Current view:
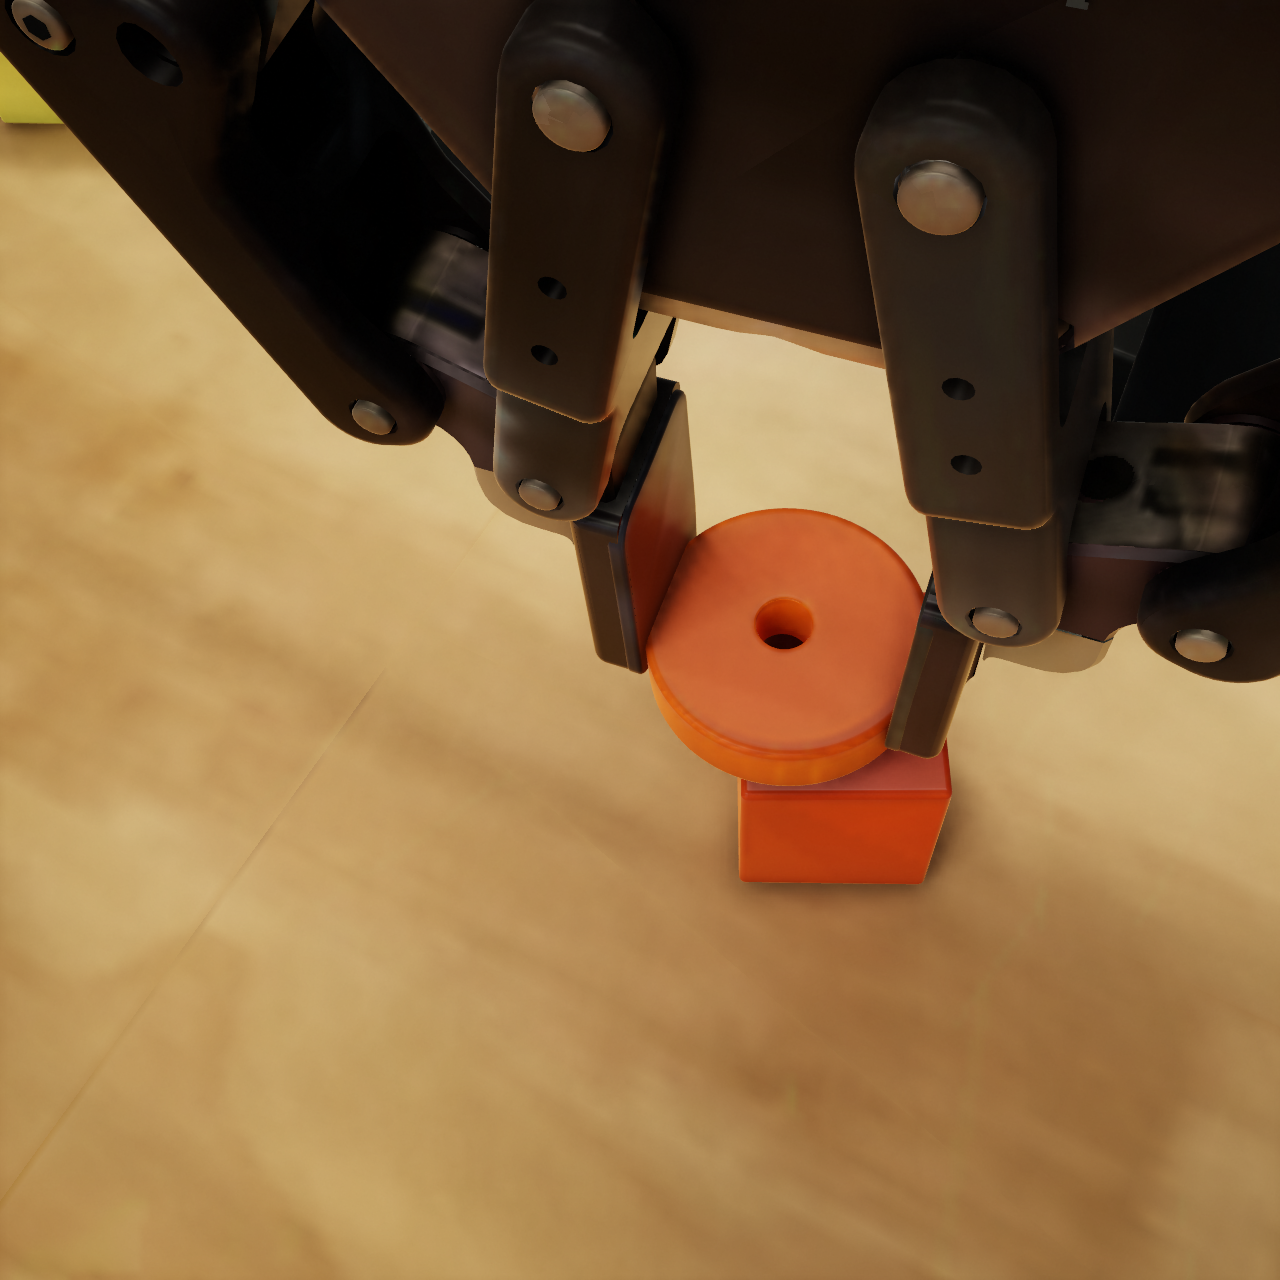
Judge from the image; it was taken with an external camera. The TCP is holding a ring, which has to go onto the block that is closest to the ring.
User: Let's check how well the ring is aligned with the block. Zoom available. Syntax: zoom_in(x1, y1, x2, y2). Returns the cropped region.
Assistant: zoom_in(510, 390, 1010, 890)
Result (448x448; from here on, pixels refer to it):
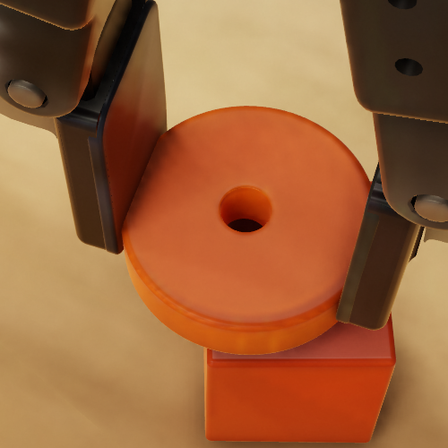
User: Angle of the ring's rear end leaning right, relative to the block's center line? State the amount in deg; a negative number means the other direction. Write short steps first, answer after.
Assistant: Lower end at [246, 242]
10 mm back along its center line: [248, 211]
If it were straight, that would be at [249, 208]
The difference has a component of 1.0 px left
At about 6.98 px/mm, that's 1.0 / 6.98 = 0.1 mm
Its rear end leans asin(0.1 / 10) = 1° that way, so its lower end points right
Answer: -1
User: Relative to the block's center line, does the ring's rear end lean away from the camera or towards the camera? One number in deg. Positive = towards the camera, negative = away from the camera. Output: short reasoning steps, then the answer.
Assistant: Lower end at [246, 242]
10 mm back along its center line: [248, 211]
If it were straight, that would be at [249, 208]
The difference has a component of 3.3 px towards the camera
At about 5.92 px/mm, that's 3.3 / 5.92 = 0.6 mm
Its rear end leans asin(0.6 / 10) = 3° that way, so its lower end points away from the camera
Answer: +3
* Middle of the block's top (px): [296, 267]
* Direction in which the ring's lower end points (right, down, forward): [0.07, 0.47, 0.88]
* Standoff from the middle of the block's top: 5.6 mm
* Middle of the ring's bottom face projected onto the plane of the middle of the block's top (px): [245, 260]
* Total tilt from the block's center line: 3°
